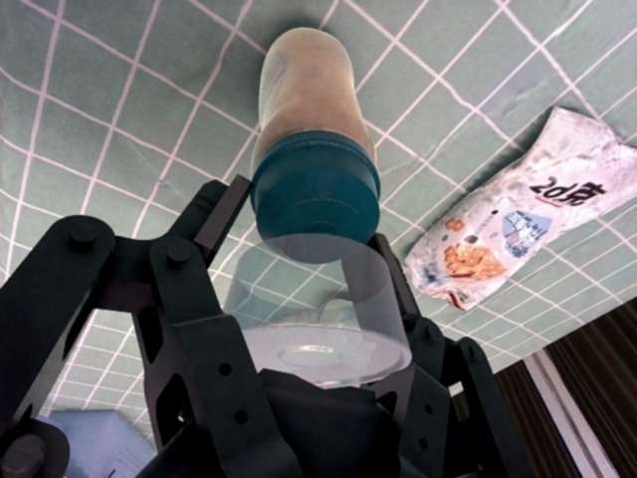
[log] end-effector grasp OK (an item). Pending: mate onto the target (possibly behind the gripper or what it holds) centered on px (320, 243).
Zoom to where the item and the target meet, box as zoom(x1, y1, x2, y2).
zoom(200, 180, 460, 440)
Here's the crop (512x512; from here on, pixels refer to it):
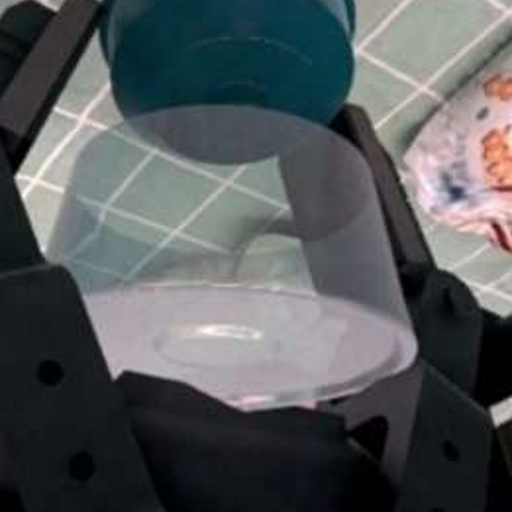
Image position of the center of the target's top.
(237, 124)
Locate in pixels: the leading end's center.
(222, 192)
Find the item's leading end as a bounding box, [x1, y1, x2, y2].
[70, 104, 374, 254]
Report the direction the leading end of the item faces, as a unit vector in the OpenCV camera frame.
[0.02, -0.82, 0.58]
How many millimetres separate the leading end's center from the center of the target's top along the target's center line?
9.7 mm
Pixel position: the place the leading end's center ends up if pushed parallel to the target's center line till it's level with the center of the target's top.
(218, 148)
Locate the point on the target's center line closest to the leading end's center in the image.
(242, 168)
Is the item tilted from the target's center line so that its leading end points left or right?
Right
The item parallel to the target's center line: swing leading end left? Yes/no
Yes
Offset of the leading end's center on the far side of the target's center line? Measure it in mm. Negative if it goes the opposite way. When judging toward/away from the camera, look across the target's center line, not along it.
5.4
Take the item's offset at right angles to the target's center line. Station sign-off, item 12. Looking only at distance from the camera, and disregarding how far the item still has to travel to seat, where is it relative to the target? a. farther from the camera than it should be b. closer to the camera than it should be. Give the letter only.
a
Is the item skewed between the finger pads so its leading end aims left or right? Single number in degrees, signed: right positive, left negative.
-2
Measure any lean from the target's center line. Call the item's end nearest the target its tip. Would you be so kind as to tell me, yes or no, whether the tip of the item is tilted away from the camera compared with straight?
No
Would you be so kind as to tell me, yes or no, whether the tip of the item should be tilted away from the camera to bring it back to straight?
Yes
